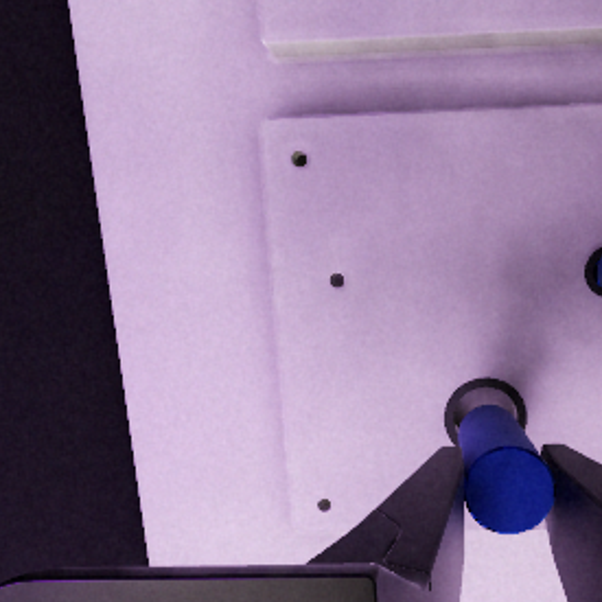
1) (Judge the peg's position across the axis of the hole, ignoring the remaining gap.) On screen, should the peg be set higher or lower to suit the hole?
higher
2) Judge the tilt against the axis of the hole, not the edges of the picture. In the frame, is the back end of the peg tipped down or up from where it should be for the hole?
up
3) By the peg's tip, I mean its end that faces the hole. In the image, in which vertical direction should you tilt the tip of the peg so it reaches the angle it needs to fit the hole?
Up
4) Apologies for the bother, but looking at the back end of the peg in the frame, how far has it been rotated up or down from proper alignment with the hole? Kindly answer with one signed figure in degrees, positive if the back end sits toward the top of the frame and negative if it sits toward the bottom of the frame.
+4°
